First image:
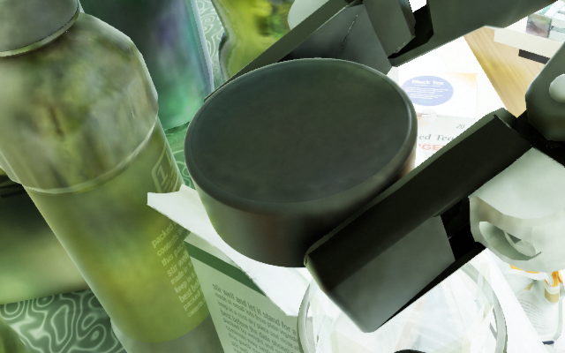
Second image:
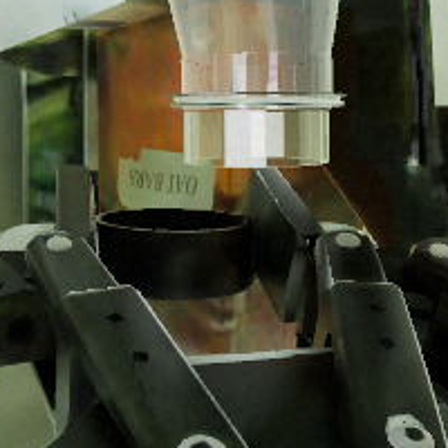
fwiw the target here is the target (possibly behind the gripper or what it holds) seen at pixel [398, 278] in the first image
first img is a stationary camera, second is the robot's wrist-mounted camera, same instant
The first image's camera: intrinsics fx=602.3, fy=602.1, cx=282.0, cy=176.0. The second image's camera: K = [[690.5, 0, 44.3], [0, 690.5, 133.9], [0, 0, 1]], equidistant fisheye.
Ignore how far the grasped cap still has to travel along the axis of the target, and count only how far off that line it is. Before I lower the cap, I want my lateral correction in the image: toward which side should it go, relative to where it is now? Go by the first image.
The right.
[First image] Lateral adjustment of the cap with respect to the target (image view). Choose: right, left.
Right
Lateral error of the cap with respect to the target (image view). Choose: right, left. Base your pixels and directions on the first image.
Left
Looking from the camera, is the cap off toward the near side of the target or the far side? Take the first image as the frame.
Far side
